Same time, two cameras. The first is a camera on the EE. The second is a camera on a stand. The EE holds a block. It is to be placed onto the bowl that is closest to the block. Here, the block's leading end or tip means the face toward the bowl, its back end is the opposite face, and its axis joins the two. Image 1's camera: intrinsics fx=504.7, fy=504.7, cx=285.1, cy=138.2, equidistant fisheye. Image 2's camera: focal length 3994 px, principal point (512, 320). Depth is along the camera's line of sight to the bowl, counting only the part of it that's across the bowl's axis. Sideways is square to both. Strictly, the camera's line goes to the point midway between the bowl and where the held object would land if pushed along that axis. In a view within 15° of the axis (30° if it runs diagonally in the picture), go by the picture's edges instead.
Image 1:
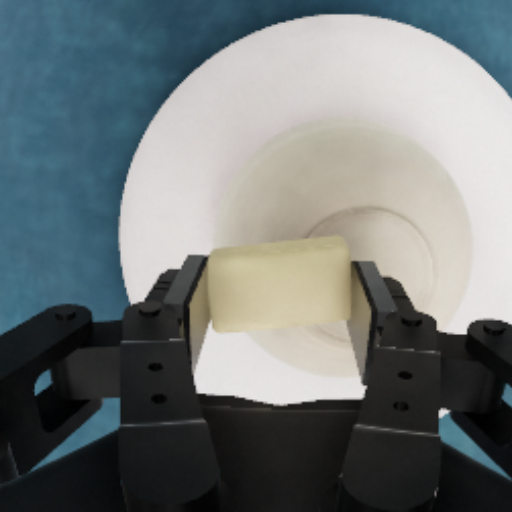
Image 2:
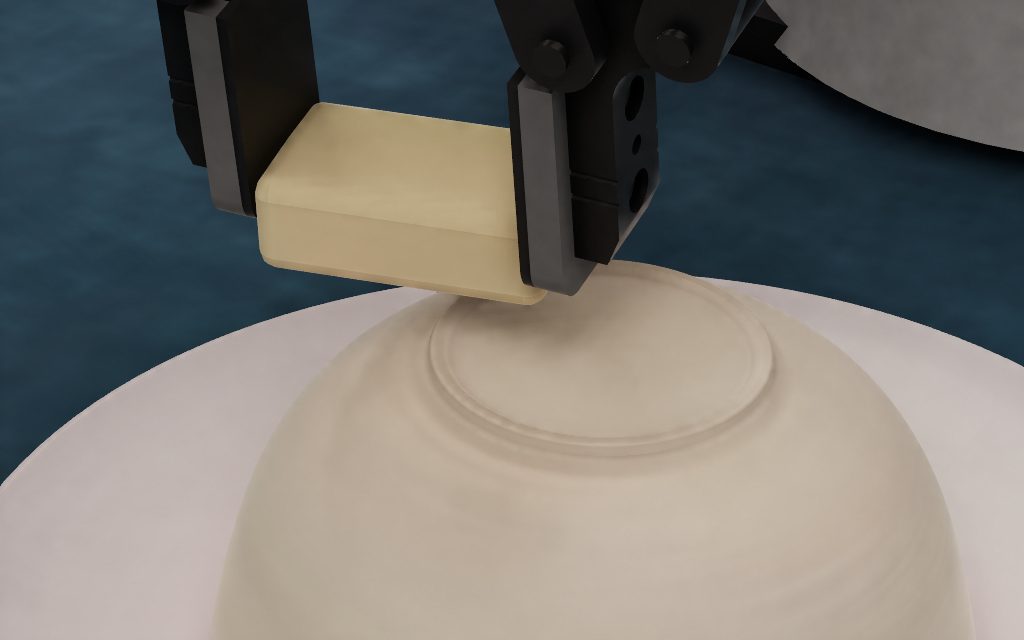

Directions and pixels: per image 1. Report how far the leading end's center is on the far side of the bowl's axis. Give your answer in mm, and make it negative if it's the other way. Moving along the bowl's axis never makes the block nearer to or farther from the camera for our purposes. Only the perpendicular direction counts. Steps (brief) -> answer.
Image 1: leading end at (279, 276), bowl at (364, 279)
Image 2: leading end at (425, 245), bowl at (599, 353)
Let g be the gap along the axis, d the offset away from image 1's camera, and s the offset to the right in image 1
s ≈ -25.9 mm
In image 1 it looks -15.5 mm out along the axis: 0.32 g + 0.92 d + 0.22 s = -15.5
In image 2 it looks 14.8 mm out along the axis: 0.84 g - 0.54 d - 0.01 s = 14.8
Solving: g = 8.5 mm, d = -13.6 mm
So: -13.6

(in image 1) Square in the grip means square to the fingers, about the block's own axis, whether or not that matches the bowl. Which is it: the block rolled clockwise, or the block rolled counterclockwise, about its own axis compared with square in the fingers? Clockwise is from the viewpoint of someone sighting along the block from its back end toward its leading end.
counterclockwise

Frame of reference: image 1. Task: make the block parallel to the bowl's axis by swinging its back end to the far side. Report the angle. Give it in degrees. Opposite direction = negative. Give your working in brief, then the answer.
Leading end at (279, 276)
10 mm back along its center line: (279, 287)
If it were straight, that would be at (279, 285)
The difference has a component of 2.1 px to the far side
At about 3.18 px/mm, that's 2.1 / 3.18 = 0.7 mm
Its back end leans asin(0.7 / 10) = 4° that way, so its leading end points to the near side
So: -4

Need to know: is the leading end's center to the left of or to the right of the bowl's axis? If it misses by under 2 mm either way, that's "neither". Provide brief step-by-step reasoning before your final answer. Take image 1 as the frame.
Leading end at (279, 276), bowl at (364, 279)
Gap along the axis ≈ 8.6 mm
Pushed straight on, it lands at (279, 270)
Its miss has a component of 76.7 px left
Scale that way ≈ 2.97 px/mm
Offset = 76.7 / 2.97 = 25.8 mm
So: left
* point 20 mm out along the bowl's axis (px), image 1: (375, 296)
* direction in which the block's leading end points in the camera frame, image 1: [-0.01, -0.06, 1.00]
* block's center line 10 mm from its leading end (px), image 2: (422, 188)
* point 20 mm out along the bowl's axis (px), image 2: (603, 233)
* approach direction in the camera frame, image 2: [-0.01, 0.84, 0.54]
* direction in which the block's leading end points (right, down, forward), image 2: [0.03, 0.81, 0.59]
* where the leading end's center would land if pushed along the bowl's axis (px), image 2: (425, 296)
